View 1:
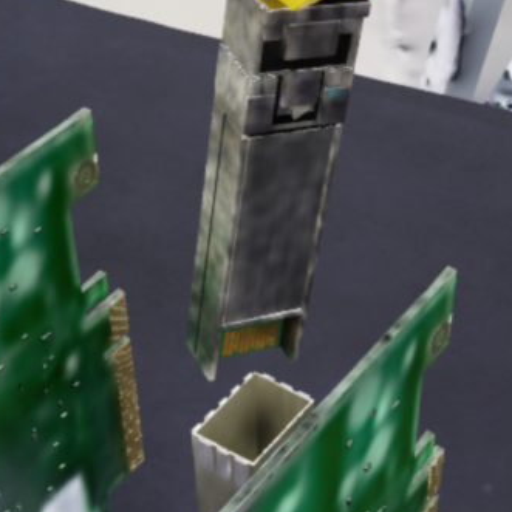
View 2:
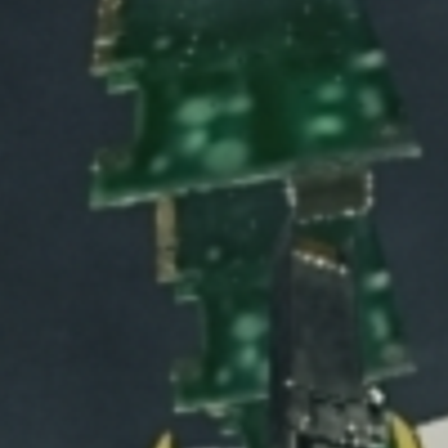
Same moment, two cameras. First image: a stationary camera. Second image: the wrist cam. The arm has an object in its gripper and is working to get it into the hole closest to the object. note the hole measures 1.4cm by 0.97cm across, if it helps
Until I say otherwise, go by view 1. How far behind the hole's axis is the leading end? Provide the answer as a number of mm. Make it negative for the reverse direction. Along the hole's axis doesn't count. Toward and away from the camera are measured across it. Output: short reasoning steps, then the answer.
View 1: leading end at (241, 356), hole at (254, 417)
View 2: leading end at (312, 238), hole at (331, 196)
Let g be the gap along the axis, d the offset away from view 1's camera, and s the offset to the right in view 1
s ≈ -1.5 mm
In view 1 it looks 8.4 mm out along the axis: 0.68 g + 0.73 d = 8.4
In view 2 it looks -5.3 mm across the axis (right is positive): -0.85 d - 0.53 s = -5.3
Solving: g = 4.7 mm, d = 7.2 mm
=> +7.2
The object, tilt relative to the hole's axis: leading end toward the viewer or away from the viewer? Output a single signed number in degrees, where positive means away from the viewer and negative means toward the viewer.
-2
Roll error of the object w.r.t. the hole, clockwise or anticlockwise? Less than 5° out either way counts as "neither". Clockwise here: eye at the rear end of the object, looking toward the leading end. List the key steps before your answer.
Across its leading end, its midline runs from (195, 366) to (285, 347)
Matched to the hole, that would run from (211, 381) to (269, 333)
So it's rolled about 30° clockwise
=> clockwise
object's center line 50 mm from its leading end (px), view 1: (291, 34)
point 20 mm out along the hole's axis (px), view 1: (250, 309)
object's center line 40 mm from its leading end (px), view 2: (317, 410)
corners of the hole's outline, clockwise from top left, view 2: (292, 184), (366, 172), (368, 208), (297, 220)
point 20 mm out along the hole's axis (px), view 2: (350, 275)
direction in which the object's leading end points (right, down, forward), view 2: [-0.04, -0.64, 0.77]
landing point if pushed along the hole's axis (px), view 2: (309, 220)
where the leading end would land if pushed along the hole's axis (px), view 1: (242, 380)
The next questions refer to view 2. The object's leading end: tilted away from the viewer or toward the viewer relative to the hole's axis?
away
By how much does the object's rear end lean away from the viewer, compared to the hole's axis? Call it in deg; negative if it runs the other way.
-6
